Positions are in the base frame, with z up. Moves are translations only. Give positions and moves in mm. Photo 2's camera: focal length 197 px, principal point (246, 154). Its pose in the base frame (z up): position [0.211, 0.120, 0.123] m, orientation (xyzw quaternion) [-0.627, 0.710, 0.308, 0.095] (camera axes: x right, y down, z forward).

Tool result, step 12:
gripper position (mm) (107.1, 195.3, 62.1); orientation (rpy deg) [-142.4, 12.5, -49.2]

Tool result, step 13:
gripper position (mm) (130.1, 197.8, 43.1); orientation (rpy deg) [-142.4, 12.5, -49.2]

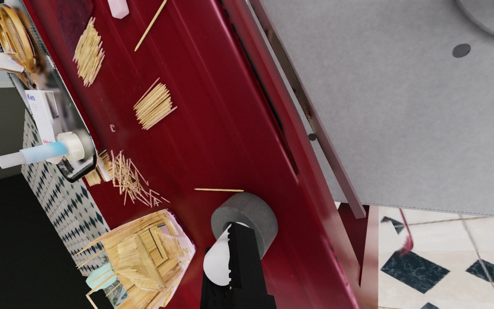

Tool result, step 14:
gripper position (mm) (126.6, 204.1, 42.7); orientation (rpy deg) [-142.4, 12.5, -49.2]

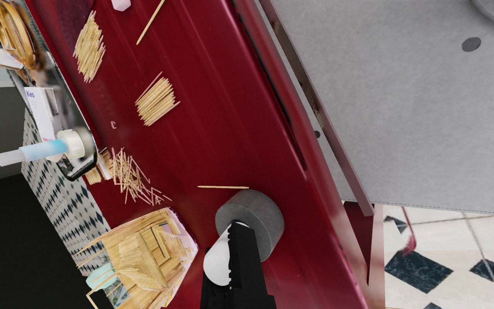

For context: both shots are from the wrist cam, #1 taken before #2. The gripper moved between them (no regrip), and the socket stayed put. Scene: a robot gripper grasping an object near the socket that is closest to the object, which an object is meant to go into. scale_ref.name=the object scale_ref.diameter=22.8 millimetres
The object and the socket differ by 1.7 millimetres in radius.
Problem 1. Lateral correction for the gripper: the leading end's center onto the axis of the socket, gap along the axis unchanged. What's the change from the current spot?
(-6.0, 7.2, 0.0)
